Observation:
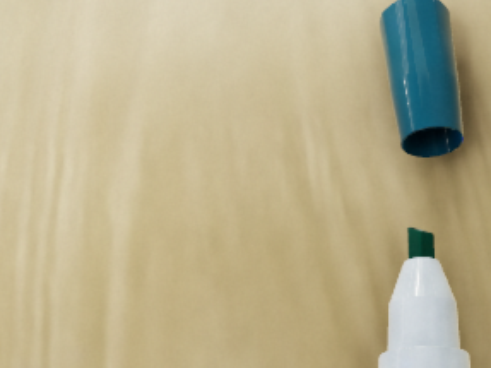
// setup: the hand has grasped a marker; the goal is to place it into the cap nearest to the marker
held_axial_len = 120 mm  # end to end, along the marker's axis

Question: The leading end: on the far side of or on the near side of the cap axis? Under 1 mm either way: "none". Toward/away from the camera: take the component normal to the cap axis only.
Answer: near side
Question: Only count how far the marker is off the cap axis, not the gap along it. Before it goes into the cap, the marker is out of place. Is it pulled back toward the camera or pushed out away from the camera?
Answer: Pulled back
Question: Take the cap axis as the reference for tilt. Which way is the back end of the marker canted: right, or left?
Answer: It's canted left.
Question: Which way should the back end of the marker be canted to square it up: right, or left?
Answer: It should be canted right.
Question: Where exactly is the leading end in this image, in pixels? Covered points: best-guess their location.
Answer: (417, 225)
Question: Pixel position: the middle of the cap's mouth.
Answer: (432, 142)
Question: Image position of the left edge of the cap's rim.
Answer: (402, 146)
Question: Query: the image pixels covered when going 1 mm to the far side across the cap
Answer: 2.2
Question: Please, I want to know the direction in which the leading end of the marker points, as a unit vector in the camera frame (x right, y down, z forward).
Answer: [-0.02, -0.93, 0.37]
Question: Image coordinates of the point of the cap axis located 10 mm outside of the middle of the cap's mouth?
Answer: (438, 183)
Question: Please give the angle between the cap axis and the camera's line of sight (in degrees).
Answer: 61.1°
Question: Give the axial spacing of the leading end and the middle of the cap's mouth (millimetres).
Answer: 25 mm
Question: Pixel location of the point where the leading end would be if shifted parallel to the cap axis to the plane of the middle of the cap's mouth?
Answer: (403, 109)
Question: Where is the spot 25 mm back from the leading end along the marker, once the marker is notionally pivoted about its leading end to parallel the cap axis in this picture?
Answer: (434, 358)
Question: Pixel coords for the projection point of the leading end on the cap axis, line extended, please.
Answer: (447, 250)
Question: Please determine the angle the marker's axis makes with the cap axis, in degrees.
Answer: 5.2°
